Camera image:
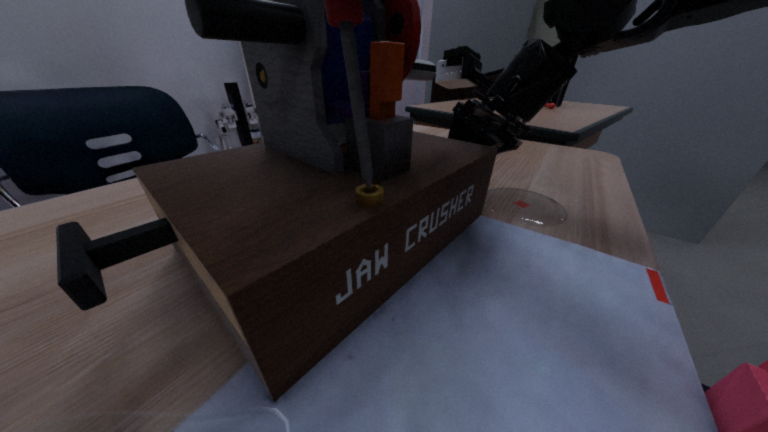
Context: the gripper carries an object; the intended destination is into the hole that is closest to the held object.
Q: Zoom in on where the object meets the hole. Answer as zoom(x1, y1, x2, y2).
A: zoom(330, 130, 430, 230)
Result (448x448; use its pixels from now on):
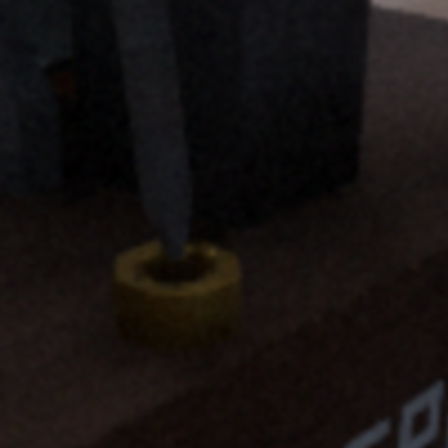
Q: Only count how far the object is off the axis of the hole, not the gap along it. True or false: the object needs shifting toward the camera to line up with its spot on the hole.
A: False
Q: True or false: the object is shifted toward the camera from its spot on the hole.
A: True
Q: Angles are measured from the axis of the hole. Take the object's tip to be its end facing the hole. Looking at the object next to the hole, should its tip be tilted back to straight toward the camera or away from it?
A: Its tip should be tilted back away from the camera.
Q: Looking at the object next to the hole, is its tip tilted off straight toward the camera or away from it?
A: Its tip is tilted off toward the camera.
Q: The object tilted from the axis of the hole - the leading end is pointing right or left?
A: right
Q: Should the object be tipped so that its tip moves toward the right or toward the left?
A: Its tip should move toward the left.
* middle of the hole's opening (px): (176, 265)
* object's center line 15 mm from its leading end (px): (158, 137)
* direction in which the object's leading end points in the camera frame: [0.11, 0.90, 0.43]
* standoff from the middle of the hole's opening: 2.6 mm
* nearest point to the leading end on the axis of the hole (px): (176, 246)
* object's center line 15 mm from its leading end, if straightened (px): (173, 139)
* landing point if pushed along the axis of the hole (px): (175, 276)
